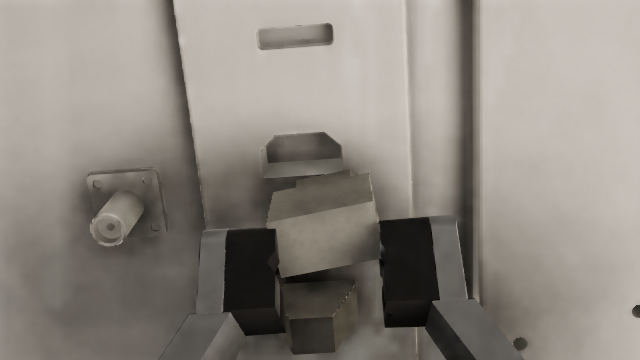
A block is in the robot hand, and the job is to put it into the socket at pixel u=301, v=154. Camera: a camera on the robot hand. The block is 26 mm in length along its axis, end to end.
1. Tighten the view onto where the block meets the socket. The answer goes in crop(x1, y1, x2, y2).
crop(170, 30, 430, 290)
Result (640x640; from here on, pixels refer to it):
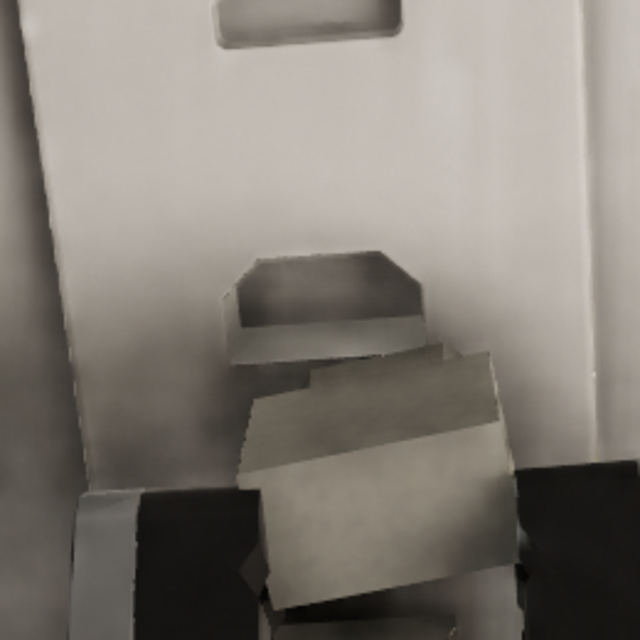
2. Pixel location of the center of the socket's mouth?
[323, 307]
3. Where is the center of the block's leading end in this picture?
[386, 395]
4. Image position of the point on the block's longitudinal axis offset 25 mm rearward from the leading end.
[384, 511]
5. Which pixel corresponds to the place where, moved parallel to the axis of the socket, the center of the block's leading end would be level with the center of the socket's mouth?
[386, 385]
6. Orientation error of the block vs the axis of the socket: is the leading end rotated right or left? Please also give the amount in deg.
0 degrees
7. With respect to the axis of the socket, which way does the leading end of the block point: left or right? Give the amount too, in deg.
0 degrees
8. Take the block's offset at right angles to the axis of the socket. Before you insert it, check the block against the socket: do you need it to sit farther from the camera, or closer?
Closer
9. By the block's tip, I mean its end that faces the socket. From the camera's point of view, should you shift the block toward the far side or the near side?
The near side
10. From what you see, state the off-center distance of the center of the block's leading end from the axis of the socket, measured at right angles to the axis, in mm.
9.8 mm
